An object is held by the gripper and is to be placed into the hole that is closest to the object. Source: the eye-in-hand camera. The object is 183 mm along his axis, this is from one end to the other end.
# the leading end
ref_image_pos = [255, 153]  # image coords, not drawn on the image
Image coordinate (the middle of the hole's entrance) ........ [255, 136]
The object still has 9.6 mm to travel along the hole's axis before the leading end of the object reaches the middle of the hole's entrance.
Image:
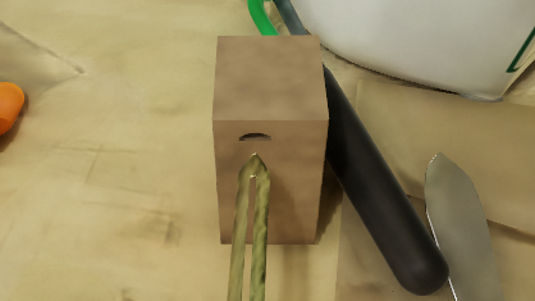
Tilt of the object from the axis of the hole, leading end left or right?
Right
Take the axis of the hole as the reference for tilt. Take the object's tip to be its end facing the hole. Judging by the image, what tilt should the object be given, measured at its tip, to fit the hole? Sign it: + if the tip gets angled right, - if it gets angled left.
-3.4°
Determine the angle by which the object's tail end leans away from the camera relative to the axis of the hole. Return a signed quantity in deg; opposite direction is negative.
3.9
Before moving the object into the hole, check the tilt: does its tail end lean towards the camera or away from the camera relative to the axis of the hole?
Away
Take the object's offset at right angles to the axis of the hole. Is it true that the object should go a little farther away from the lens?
Yes
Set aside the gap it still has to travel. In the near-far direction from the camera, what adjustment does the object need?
Move it farther from the camera.
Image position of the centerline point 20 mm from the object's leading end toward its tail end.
[251, 207]
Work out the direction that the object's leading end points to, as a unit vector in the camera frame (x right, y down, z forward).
[0.08, -0.74, 0.67]
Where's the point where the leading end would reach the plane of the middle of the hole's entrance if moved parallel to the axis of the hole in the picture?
[255, 131]
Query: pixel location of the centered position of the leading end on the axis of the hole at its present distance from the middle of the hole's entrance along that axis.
[255, 158]
